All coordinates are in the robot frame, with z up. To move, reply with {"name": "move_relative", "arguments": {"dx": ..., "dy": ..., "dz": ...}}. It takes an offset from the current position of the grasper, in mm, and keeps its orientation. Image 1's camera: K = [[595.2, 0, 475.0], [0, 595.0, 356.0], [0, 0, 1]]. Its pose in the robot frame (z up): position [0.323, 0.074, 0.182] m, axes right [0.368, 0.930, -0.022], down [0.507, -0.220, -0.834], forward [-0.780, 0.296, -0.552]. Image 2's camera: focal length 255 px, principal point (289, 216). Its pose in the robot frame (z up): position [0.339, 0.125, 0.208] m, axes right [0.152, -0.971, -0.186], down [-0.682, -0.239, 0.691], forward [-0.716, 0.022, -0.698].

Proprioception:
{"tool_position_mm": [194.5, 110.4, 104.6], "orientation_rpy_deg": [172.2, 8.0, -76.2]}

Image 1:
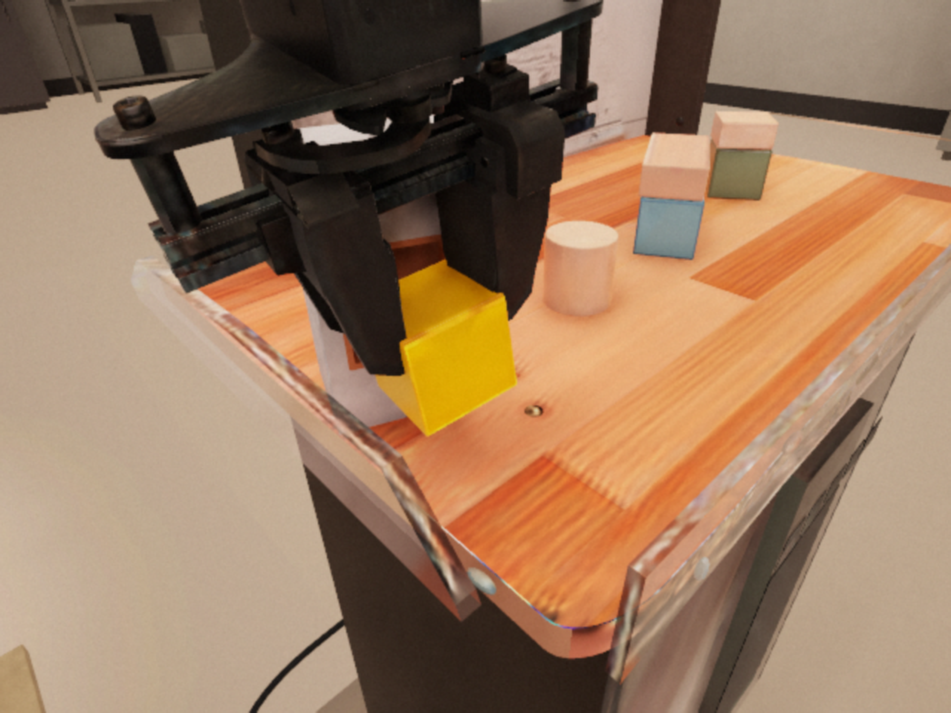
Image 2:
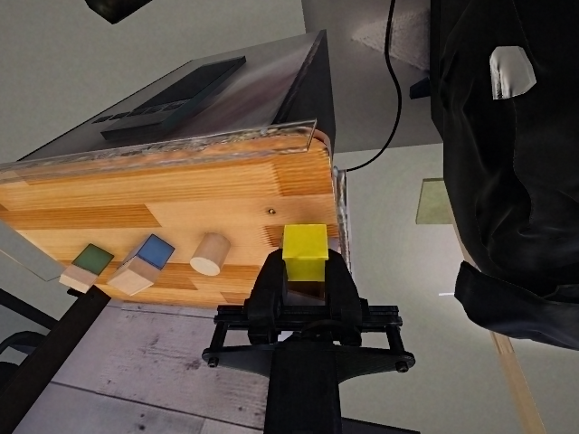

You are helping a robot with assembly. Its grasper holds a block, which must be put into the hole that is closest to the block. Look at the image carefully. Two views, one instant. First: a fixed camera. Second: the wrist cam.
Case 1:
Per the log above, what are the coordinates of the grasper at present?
[194.5, 110.4, 104.6]
